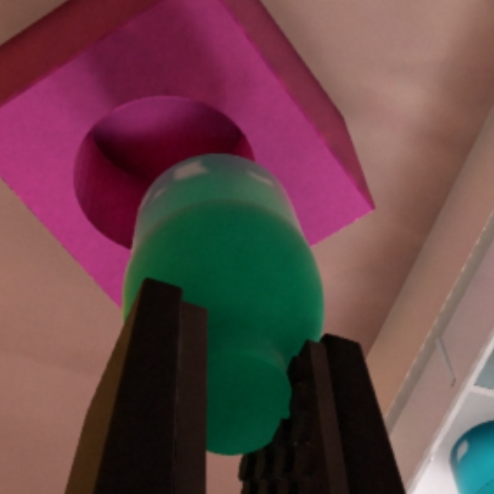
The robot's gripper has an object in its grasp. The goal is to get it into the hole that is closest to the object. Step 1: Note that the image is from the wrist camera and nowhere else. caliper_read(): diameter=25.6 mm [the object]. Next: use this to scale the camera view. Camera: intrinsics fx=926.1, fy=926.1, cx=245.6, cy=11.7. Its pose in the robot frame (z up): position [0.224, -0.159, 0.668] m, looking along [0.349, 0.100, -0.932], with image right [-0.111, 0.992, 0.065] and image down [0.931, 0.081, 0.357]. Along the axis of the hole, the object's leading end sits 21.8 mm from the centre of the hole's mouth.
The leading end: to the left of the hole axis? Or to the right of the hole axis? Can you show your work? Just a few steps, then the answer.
Leading end at [215, 225], hole at [165, 178]
Gap along the axis ≈ 21.8 mm
Pushed straight in, it lands at [211, 152]
Its miss has a component of 46.0 px right
Scale that way ≈ 5.85 px/mm
Offset = 46.0 / 5.85 = 7.9 mm
So: right
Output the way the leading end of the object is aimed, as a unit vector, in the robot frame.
[0.11, 0.00, -0.99]
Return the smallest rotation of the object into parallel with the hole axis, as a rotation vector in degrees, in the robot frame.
[0, 7, 0]
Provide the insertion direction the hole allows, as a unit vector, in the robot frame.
[0.00, 0.00, -1.00]
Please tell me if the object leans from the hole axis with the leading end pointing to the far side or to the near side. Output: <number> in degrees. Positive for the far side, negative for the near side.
6
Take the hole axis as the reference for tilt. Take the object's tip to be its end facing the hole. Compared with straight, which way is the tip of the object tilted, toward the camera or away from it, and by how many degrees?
Away from the camera, 6°
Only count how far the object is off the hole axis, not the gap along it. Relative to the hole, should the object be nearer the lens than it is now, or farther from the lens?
Farther
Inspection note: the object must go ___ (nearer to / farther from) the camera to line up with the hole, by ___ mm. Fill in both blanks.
Farther from, 4.9 mm
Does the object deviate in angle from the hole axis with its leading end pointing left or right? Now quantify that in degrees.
1 degree left
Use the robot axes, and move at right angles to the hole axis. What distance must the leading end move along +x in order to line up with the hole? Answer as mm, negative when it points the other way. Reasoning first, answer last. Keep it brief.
Move right ≈ -7.9 mm, along [-0.10, 0.99, 0.00]
Move to the far side ≈ 4.9 mm, along [0.99, 0.10, 0.00]
x: -7.9 × -0.1 + 4.9 × 0.99 = 5.6 mm
So: 5.6
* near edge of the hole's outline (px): [163, 95]
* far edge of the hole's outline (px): [167, 255]
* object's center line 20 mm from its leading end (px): [223, 298]
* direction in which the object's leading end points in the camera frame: [-0.08, -0.25, 0.97]
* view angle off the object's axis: 28 degrees
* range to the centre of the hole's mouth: 16.2 cm
